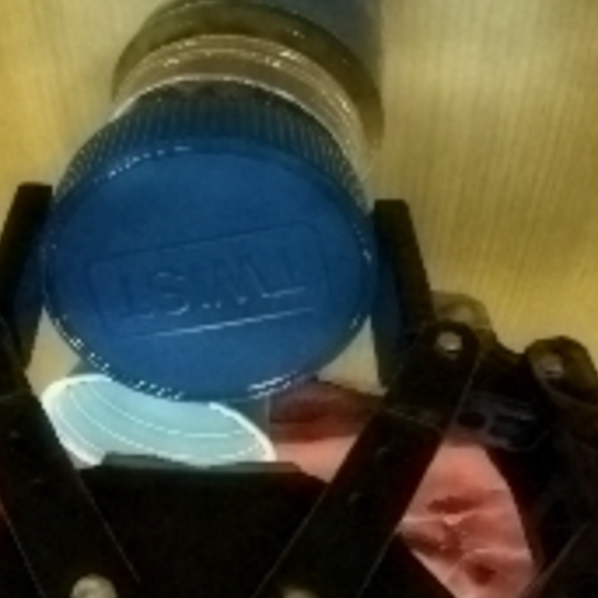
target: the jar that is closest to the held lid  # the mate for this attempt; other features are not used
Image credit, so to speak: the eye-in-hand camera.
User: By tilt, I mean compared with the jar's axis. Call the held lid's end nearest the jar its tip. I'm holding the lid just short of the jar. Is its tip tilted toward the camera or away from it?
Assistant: Away from the camera.
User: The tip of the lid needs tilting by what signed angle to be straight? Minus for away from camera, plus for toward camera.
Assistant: +16°
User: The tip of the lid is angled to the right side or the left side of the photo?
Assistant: It is angled to the left side.
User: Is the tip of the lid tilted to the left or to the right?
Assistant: The tip is tilted to the left.
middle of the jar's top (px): (225, 179)
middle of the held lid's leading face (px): (209, 237)
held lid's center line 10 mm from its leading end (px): (208, 262)
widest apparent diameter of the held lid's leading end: 316 px
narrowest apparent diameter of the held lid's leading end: 259 px
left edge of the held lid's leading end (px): (53, 198)
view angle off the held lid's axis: 34 deg
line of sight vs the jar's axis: 45 deg
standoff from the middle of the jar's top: 19.4 mm
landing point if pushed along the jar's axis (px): (227, 181)
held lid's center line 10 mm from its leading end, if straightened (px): (198, 269)
